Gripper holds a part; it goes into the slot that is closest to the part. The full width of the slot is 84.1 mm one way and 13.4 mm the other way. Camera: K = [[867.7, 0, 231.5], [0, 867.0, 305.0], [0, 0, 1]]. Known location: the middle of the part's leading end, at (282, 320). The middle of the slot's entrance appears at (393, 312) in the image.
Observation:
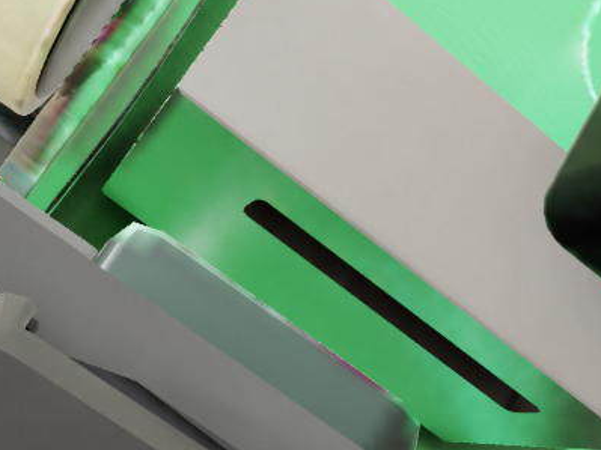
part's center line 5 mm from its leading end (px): (270, 340)
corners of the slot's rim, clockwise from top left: (239, 210), (259, 196), (545, 413), (509, 412)
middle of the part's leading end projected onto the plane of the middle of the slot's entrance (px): (325, 250)
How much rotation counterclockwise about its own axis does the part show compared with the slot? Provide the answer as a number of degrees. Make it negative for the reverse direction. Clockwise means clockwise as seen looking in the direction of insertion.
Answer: 1
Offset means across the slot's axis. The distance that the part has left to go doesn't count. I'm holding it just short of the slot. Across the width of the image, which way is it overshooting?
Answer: To the left.
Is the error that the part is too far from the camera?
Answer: No
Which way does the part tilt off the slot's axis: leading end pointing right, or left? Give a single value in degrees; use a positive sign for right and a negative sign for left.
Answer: -1
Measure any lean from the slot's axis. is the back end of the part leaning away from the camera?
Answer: no
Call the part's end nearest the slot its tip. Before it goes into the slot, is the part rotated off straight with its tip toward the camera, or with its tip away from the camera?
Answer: It's rotated with its tip away from the camera.
